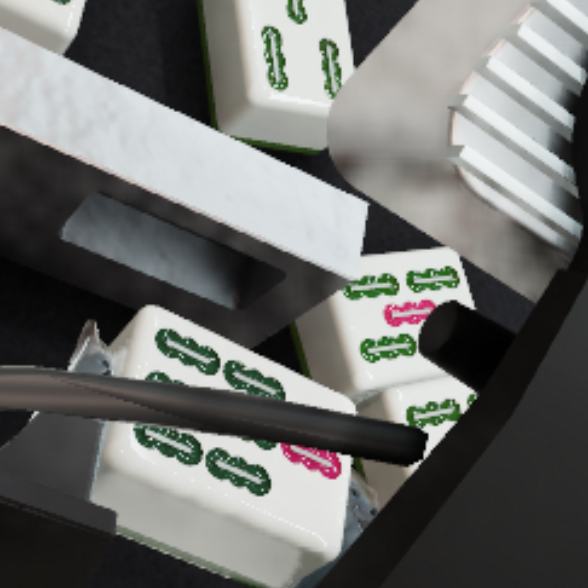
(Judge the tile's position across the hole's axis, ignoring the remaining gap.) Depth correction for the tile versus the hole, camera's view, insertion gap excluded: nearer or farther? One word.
farther
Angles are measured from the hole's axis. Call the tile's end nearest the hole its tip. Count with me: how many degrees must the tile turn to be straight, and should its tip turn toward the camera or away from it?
12 degrees, toward the camera.
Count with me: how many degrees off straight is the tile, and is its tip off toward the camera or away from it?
12 degrees, away from the camera.
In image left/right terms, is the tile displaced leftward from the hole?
No
